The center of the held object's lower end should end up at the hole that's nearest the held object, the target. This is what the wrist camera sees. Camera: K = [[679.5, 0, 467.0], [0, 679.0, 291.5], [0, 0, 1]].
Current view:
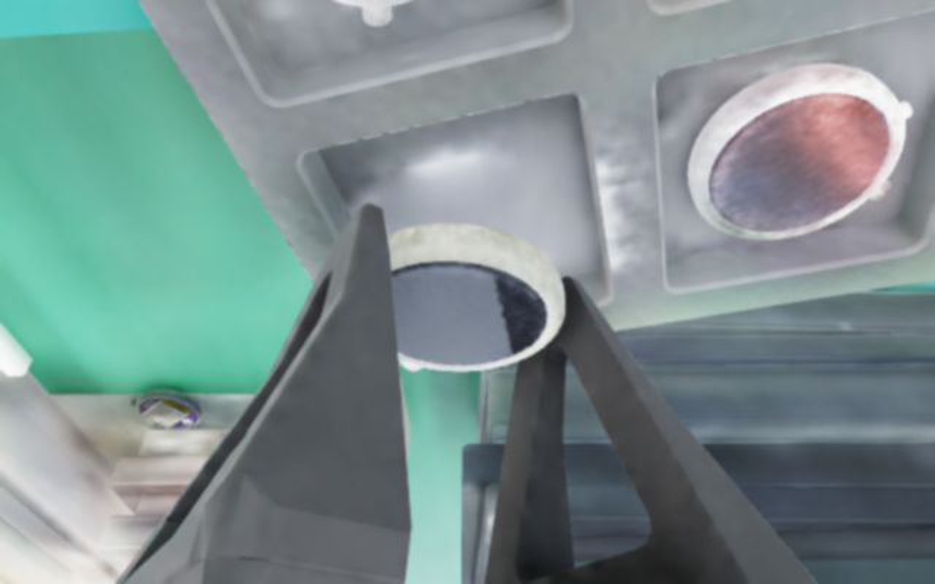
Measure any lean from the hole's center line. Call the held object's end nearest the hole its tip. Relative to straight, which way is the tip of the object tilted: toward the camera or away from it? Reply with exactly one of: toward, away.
toward

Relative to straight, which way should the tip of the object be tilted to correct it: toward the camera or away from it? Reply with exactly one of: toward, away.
away

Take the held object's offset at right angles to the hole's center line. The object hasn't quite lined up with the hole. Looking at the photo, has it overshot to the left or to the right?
It has overshot to the left.

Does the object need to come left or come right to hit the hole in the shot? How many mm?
Right, 3.6 mm

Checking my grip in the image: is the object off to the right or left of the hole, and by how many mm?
Left, 3.6 mm

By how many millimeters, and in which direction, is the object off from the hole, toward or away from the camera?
5.3 mm toward the camera

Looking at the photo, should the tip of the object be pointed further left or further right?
It should be pointed further left.
